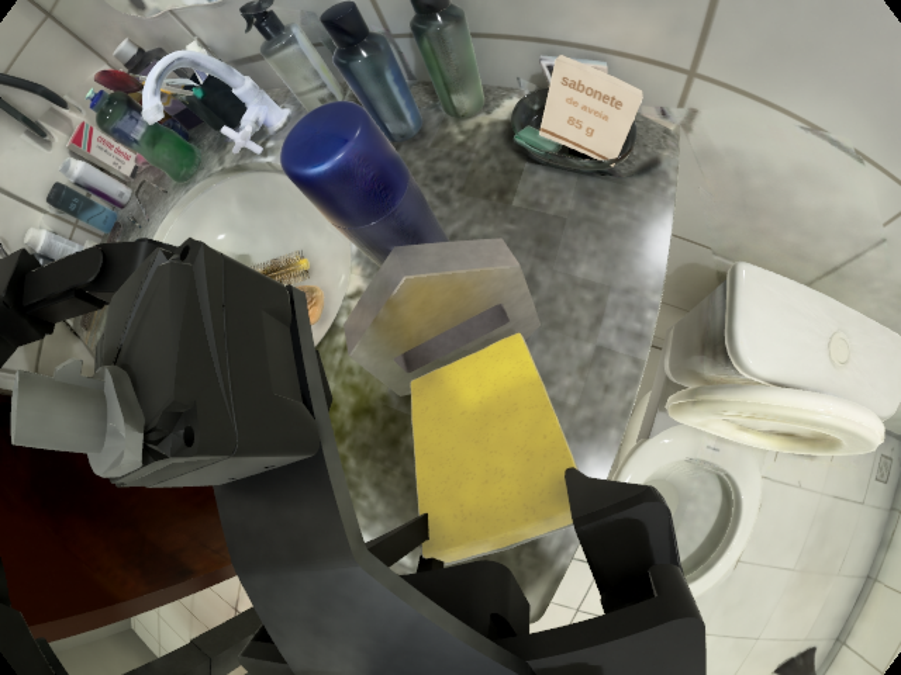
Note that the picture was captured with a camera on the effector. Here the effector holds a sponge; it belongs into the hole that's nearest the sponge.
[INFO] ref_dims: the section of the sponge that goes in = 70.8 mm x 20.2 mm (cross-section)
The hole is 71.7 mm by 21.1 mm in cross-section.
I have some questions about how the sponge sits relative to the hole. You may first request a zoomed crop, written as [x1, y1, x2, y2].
[240, 210, 640, 610]
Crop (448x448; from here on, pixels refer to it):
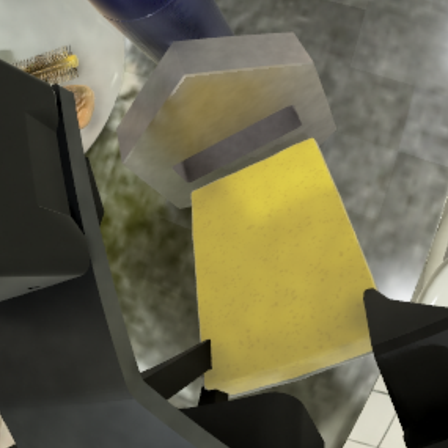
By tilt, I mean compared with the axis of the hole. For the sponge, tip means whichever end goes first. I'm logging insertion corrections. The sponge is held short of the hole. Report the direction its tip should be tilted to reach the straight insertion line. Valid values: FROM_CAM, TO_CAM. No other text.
TO_CAM
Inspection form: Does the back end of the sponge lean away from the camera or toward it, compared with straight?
The back end leans 16° toward the camera.
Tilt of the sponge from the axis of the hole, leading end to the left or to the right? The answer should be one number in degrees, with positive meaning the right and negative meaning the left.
7
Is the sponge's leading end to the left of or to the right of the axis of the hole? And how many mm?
right, 4 mm
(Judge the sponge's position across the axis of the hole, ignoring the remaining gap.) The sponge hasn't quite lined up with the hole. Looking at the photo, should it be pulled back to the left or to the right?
It should be pulled back to the left.
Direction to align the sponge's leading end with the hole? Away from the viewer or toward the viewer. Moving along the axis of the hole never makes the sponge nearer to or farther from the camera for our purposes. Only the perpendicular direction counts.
toward
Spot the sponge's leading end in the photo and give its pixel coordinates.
(257, 175)
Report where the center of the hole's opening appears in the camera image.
(237, 145)
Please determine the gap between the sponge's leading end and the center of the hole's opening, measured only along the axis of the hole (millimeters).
17 mm
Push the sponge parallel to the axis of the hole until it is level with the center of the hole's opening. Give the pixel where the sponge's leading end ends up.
(246, 150)
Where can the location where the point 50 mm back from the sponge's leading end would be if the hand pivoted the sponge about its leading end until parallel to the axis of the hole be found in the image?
(292, 260)
